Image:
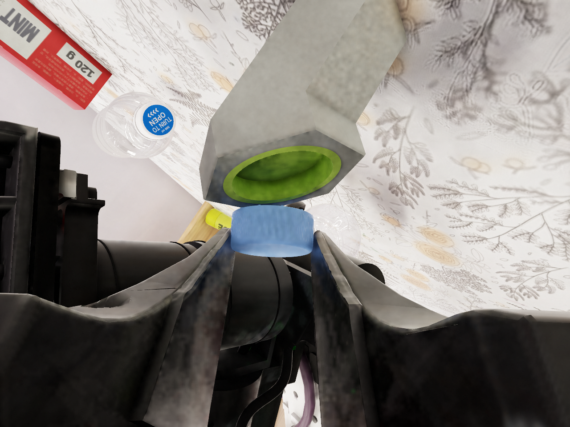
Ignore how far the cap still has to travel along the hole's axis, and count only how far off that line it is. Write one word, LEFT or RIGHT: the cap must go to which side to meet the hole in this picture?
RIGHT
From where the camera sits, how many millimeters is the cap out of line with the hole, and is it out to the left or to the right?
6.6 mm, to the left
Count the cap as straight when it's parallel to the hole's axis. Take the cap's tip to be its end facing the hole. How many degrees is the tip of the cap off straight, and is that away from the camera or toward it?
4°, toward the camera
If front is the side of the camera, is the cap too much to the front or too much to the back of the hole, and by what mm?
Too much to the back, 23.6 mm.
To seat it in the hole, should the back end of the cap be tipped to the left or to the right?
right
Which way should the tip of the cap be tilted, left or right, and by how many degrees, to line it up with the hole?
Left, 14 degrees
